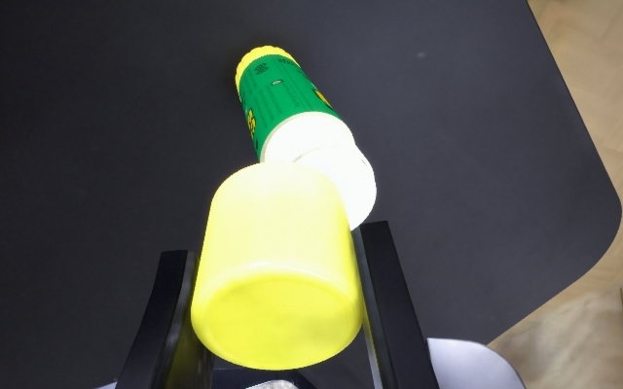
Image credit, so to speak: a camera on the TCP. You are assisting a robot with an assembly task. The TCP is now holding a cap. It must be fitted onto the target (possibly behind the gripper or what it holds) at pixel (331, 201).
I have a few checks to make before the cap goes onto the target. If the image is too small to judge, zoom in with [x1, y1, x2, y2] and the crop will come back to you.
[140, 69, 460, 389]
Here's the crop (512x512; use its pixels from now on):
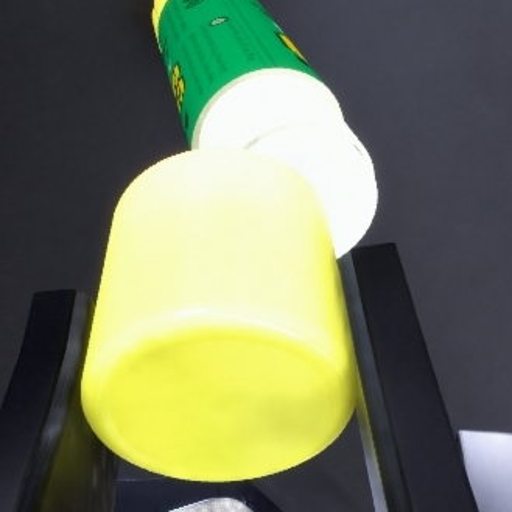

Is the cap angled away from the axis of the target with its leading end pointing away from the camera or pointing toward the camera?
Toward

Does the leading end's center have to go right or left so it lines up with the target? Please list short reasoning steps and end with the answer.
Leading end at (222, 237), target at (305, 212)
Gap along the axis ≈ 8.0 mm
Pushed straight on, it lands at (213, 208)
Its miss has a component of 83.4 px left
Scale that way ≈ 6.41 px/mm
Offset = 83.4 / 6.41 = 13.0 mm
Final answer: Right

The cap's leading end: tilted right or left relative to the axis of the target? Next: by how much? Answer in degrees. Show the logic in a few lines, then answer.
Leading end at (222, 237)
20 mm back along its center line: (221, 346)
If it were straight, that would be at (251, 330)
The difference has a component of 33.9 px left
At about 8.42 px/mm, that's 33.9 / 8.42 = 4.0 mm
Its back end leans asin(4.0 / 20) = 12° that way, so its leading end points right
Final answer: 12° right

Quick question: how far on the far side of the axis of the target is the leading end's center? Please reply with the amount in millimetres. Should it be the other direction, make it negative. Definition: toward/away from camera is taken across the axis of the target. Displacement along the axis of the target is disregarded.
-7.4

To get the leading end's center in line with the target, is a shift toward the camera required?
No

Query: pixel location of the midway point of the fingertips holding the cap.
(227, 321)

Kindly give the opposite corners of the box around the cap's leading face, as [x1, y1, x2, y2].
[112, 146, 329, 311]
